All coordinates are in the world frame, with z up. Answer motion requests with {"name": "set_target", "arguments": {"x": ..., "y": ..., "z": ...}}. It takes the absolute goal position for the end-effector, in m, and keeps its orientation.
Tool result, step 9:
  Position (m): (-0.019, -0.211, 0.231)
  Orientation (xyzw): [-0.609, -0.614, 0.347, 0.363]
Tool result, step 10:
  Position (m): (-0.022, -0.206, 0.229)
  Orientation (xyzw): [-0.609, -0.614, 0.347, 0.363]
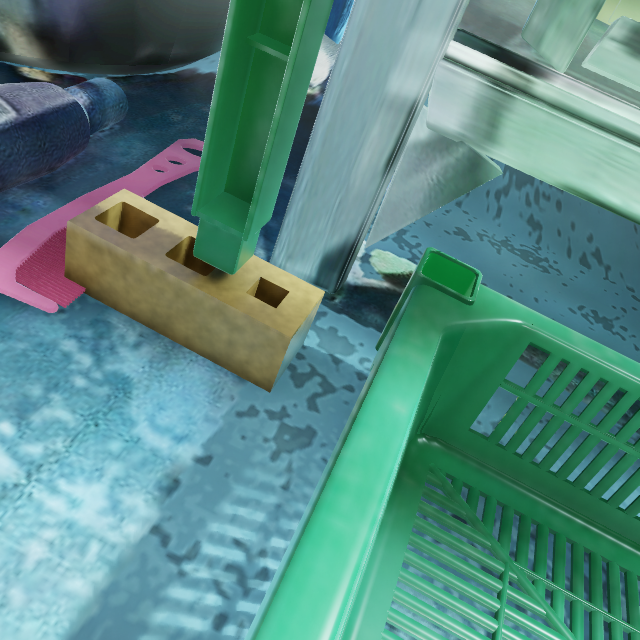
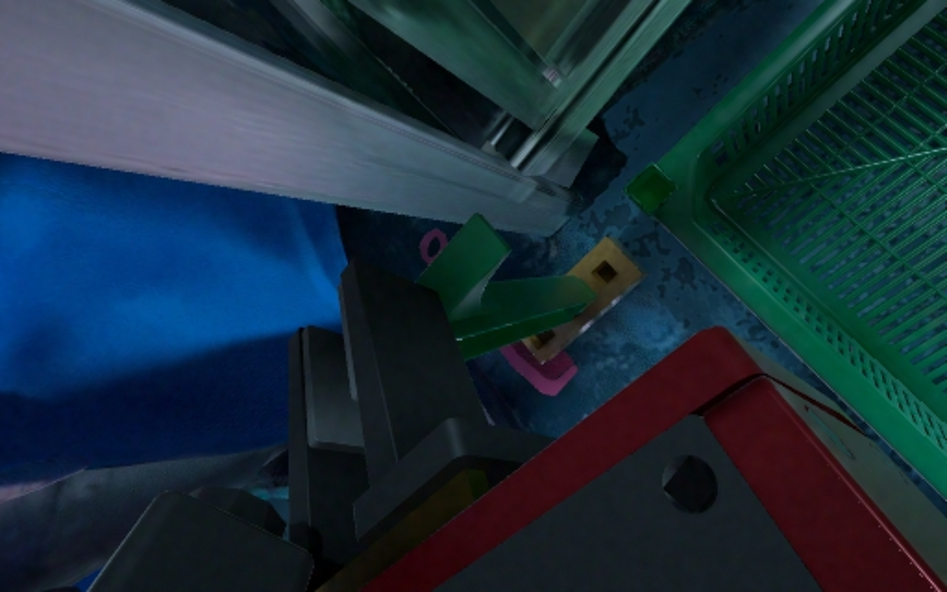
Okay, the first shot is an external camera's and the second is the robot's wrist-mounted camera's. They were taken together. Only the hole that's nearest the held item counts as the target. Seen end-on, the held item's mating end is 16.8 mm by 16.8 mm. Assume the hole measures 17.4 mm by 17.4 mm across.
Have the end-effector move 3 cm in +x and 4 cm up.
{"name": "set_target", "arguments": {"x": 0.008, "y": -0.206, "z": 0.269}}
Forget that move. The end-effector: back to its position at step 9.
{"name": "set_target", "arguments": {"x": -0.019, "y": -0.211, "z": 0.231}}
